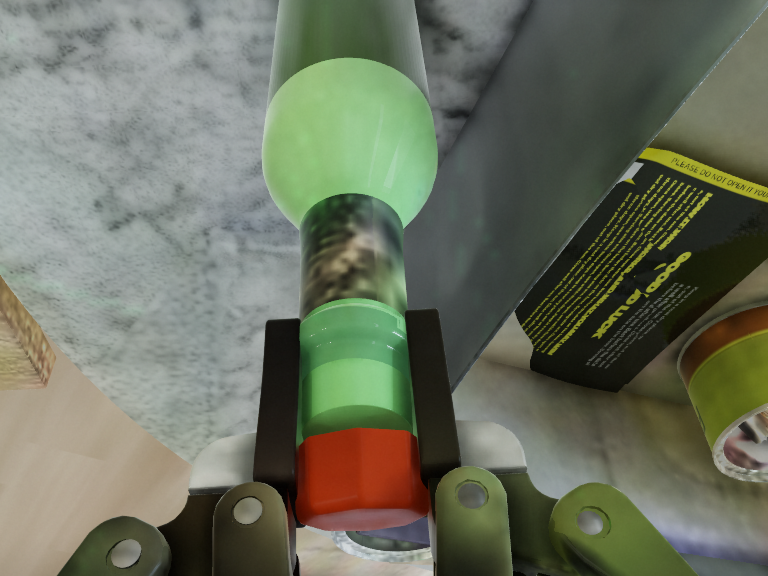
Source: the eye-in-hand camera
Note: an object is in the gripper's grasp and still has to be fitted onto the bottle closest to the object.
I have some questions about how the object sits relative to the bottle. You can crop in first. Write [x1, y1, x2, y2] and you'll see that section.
[250, 320, 470, 540]
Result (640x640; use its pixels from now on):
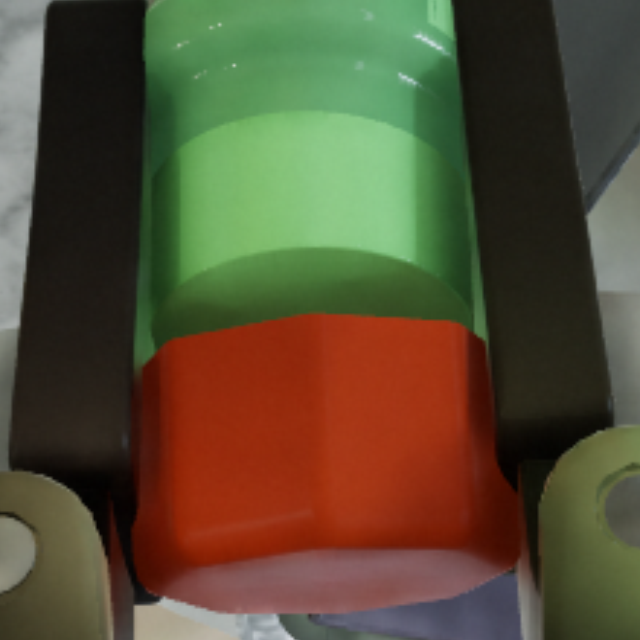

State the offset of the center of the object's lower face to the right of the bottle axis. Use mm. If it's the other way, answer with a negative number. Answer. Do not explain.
+0.4

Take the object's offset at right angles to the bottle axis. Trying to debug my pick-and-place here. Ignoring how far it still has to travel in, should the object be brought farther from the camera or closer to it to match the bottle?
Farther

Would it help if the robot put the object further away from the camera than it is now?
Yes

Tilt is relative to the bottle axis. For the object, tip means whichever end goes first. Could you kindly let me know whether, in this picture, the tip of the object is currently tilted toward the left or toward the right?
The tip is tilted toward the left.

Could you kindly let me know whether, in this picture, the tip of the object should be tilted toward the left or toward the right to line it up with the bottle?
The tip should be tilted toward the right.

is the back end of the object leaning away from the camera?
yes

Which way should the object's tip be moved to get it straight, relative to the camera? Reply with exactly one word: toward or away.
away
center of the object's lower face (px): [319, 369]
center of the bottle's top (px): [311, 340]
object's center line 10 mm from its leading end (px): [327, 526]
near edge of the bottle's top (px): [309, 244]
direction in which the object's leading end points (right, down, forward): [-0.07, -0.88, 0.47]
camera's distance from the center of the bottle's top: 14.6 cm
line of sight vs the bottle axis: 58°
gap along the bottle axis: 3.7 mm
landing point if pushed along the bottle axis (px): [317, 320]
